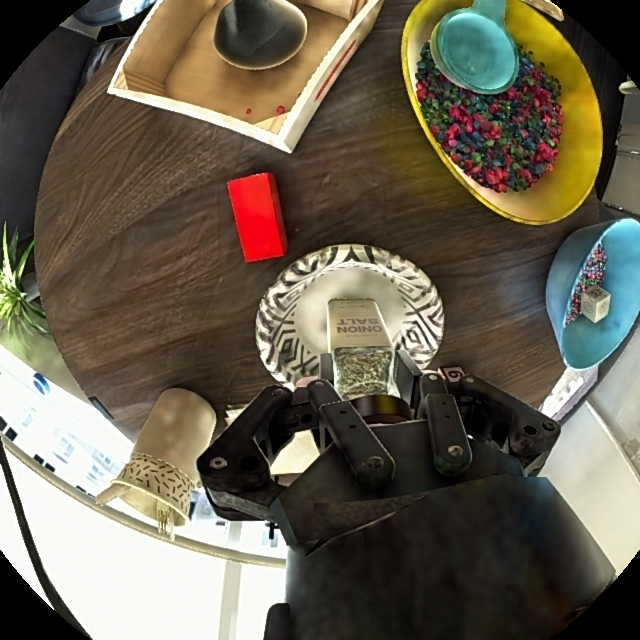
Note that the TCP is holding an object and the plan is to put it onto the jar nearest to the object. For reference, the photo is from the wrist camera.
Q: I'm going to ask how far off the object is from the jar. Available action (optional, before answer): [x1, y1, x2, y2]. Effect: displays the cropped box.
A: [290, 370, 430, 510]
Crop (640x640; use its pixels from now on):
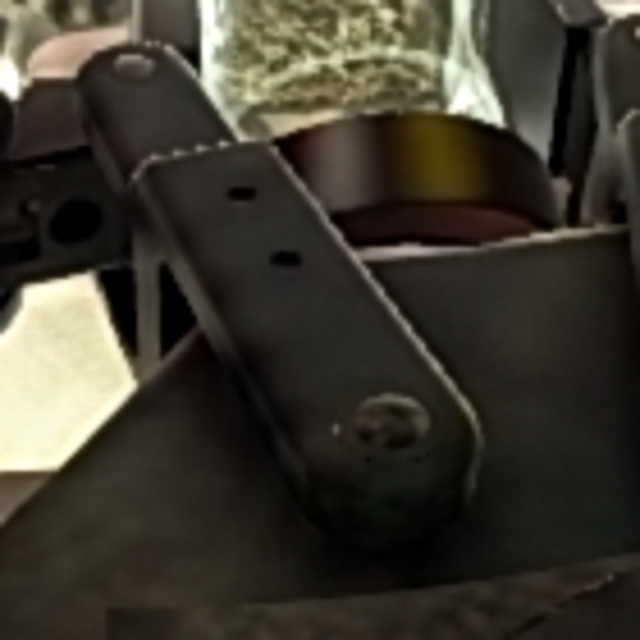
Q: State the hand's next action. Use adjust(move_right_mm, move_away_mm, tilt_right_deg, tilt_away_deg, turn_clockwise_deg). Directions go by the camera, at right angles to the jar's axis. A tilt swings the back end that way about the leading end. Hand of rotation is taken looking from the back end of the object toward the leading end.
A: adjust(-0.2, 3.1, 2, -4, 0)
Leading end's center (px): x=370, y=228
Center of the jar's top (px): x=356, y=157
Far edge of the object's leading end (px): x=387, y=318
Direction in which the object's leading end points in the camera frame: [0.01, -0.56, 0.83]
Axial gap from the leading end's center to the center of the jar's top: 14 mm
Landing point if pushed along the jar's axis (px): x=354, y=141
